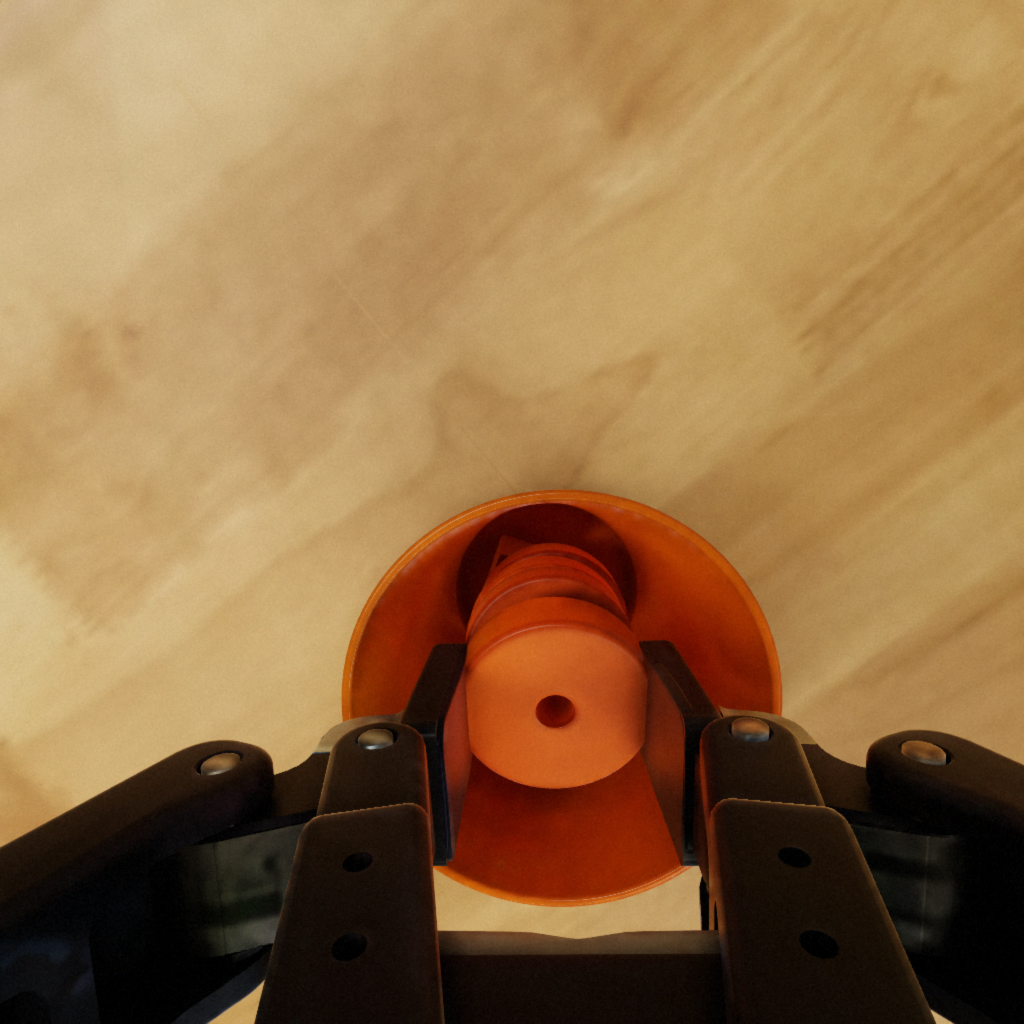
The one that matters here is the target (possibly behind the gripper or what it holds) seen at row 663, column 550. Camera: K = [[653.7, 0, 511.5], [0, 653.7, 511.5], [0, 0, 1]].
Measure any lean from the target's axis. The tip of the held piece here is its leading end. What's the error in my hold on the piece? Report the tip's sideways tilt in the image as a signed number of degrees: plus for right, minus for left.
2°

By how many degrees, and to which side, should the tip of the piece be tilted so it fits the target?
2° to the left

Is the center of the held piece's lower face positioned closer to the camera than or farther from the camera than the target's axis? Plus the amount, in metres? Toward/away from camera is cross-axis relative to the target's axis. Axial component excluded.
Farther, 0.0001 m

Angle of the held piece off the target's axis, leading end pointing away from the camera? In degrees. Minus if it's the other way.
-13

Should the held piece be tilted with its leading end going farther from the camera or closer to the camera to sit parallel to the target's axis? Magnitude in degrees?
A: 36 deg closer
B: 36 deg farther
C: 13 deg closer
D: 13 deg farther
D

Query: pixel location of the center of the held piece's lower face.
(552, 678)

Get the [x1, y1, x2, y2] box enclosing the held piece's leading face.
[459, 595, 646, 752]

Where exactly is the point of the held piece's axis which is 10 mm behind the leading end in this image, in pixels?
(554, 711)

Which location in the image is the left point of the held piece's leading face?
(459, 685)

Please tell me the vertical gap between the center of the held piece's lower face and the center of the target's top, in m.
0.0074 m

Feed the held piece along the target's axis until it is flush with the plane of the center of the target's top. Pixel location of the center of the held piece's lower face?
(551, 664)

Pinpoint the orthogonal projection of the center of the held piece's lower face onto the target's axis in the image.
(552, 677)

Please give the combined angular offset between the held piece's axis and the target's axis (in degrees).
13 deg
